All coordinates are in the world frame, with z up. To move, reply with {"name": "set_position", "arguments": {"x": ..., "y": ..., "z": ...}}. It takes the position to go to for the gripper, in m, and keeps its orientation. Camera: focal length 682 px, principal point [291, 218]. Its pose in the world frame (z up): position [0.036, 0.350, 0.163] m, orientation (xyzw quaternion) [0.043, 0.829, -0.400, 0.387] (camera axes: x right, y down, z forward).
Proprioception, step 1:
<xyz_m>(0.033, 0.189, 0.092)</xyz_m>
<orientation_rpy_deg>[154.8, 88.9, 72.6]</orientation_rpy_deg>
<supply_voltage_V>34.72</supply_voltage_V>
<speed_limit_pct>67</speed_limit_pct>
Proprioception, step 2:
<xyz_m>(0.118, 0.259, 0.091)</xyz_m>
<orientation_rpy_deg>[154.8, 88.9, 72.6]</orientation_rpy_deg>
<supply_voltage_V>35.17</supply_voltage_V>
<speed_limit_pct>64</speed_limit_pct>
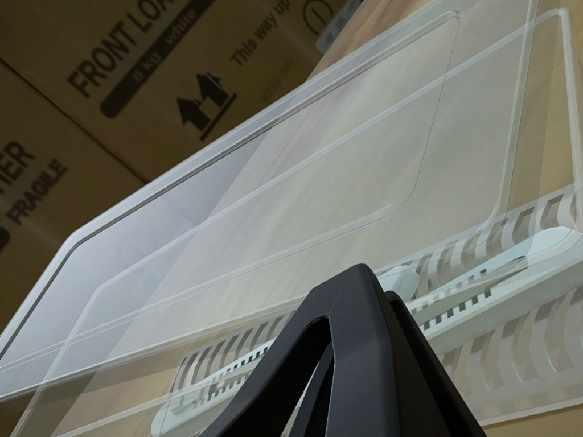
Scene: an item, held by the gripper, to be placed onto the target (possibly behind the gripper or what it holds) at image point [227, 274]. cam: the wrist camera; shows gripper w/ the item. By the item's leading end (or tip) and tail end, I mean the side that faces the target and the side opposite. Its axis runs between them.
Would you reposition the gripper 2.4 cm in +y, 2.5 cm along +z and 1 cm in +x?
{"name": "set_position", "arguments": {"x": 0.128, "y": 0.283, "z": 0.116}}
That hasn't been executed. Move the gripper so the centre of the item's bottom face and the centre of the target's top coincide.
{"name": "set_position", "arguments": {"x": 0.122, "y": 0.253, "z": 0.070}}
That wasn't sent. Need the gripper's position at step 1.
(0.033, 0.189, 0.092)
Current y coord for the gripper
0.259
